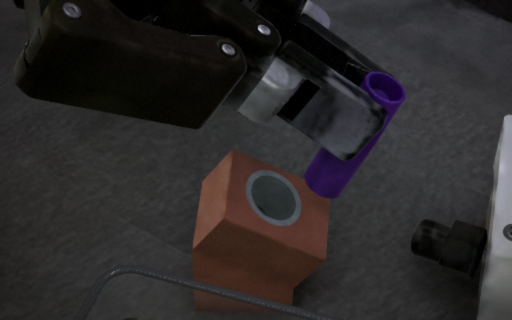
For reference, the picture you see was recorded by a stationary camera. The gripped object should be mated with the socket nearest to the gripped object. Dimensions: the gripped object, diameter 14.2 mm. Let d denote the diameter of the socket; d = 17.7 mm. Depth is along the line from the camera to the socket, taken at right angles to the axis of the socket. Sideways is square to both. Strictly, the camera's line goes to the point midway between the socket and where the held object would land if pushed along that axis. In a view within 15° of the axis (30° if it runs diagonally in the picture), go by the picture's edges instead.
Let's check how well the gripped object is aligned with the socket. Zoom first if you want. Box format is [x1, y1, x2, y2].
[210, 30, 440, 260]
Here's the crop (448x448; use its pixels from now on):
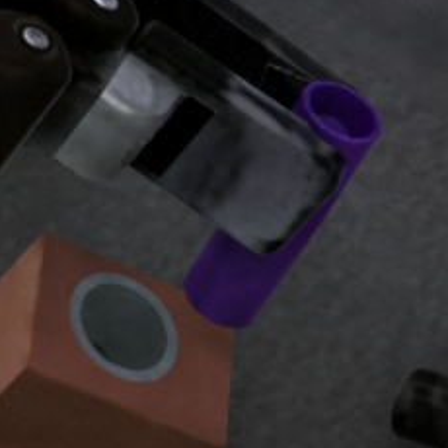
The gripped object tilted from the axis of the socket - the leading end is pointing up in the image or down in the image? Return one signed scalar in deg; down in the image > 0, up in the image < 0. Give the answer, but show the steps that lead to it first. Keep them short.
Leading end at [220, 297]
30 mm back along its center line: [300, 175]
If it were straight, that would be at [320, 203]
The difference has a component of 33.6 px up in the image
At about 6.27 px/mm, that's 33.6 / 6.27 = 5.4 mm
Its rear end leans asin(5.4 / 30) = 10° that way, so its leading end points down in the image
Answer: 10
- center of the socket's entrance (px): [124, 326]
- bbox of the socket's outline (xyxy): [80, 283, 166, 370]
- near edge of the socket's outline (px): [97, 351]
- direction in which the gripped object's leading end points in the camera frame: [-0.39, 0.66, 0.64]
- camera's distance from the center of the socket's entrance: 41.3 cm
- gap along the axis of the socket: 24.4 mm
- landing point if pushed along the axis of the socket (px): [147, 366]
